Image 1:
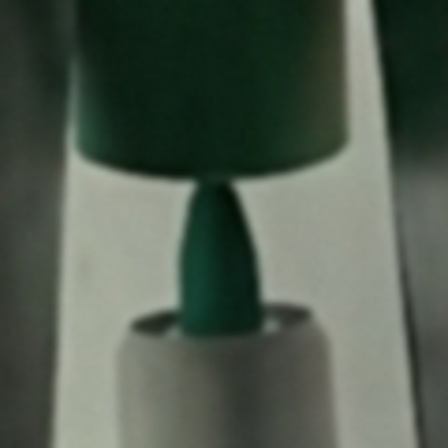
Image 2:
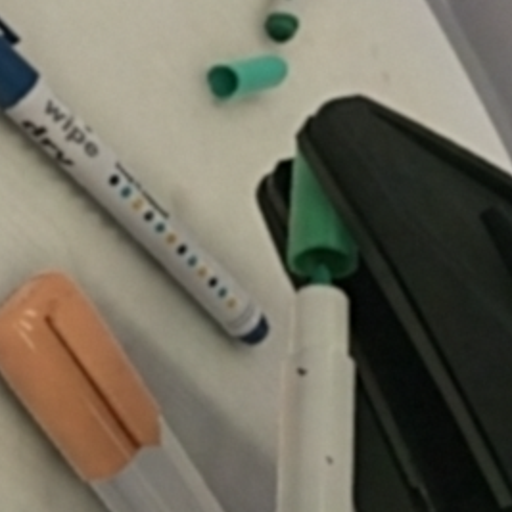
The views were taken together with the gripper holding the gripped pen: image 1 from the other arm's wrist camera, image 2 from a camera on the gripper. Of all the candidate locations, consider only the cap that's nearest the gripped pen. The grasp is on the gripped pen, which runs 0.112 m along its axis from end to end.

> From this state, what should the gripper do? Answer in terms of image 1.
Tilt the gripped pen's tail end 3 deg to the left and 2 deg away from the viewer, pivoting on its leading end. Then guide it straight in.
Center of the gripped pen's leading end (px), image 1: (212, 171)
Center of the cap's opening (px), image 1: (212, 156)
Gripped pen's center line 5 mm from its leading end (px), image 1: (220, 293)
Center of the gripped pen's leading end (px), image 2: (321, 265)
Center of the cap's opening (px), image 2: (322, 262)
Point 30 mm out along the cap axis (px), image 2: (315, 417)
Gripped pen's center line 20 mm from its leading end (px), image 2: (318, 369)
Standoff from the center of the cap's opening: 0.7 mm
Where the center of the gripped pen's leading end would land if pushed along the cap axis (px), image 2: (321, 262)
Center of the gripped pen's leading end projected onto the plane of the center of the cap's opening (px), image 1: (212, 155)
